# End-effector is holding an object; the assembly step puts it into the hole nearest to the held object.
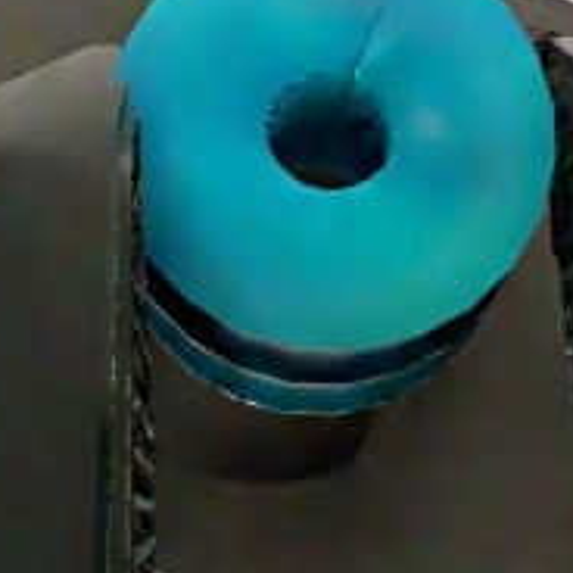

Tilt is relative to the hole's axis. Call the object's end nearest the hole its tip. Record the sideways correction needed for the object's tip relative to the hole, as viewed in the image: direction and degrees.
Left, 12.3°

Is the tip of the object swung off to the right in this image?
Yes.

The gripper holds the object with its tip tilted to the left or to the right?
The tip is tilted to the right.

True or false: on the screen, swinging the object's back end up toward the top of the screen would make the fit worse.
False

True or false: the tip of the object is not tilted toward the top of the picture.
False
